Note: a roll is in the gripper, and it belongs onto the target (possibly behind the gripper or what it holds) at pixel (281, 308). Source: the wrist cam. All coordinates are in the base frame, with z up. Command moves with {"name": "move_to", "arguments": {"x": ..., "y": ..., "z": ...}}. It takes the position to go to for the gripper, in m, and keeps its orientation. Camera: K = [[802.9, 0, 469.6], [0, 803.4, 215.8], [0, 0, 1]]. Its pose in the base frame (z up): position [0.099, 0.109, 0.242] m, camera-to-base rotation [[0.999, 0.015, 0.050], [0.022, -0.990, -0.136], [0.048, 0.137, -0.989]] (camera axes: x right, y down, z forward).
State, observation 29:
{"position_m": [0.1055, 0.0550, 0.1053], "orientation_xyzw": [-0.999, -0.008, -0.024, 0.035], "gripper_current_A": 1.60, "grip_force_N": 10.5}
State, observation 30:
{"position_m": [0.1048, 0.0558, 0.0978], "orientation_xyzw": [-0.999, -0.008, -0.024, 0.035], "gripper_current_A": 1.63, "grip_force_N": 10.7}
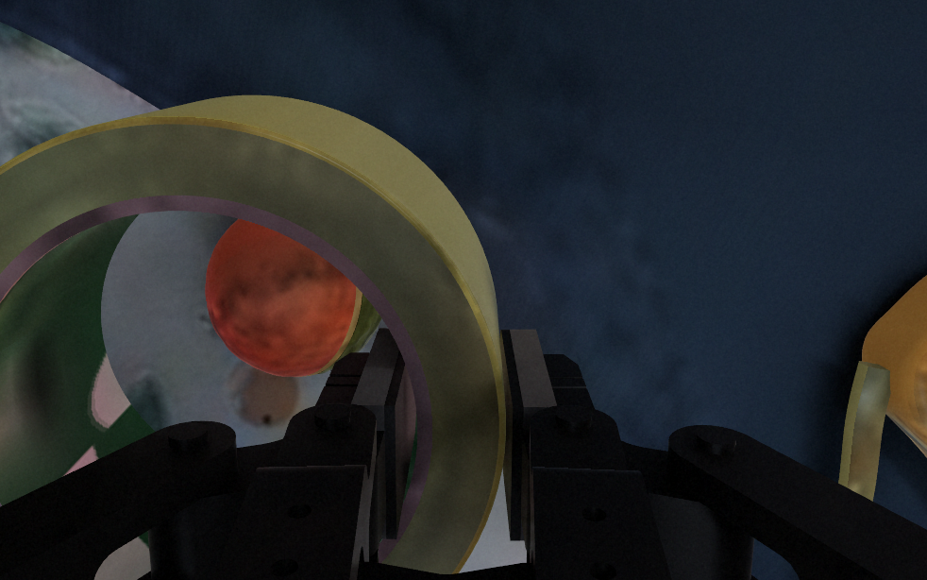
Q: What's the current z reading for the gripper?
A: 0.0978 m

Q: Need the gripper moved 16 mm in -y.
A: {"name": "move_to", "arguments": {"x": 0.1048, "y": 0.0398, "z": 0.0978}}

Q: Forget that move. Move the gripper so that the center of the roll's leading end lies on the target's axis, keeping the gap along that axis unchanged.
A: {"name": "move_to", "arguments": {"x": 0.1048, "y": 0.0558, "z": 0.0978}}

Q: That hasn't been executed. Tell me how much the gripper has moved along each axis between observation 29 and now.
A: [-0.0007, 0.0008, -0.0075]

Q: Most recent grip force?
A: 10.7 N
